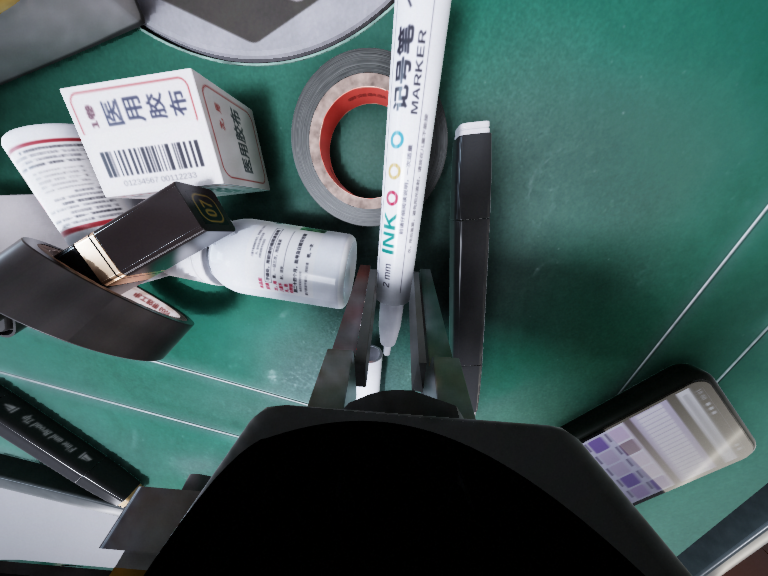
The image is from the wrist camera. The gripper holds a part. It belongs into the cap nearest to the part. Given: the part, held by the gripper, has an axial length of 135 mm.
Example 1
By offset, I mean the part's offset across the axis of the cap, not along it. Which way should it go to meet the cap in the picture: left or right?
Left

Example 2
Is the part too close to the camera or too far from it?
Too close
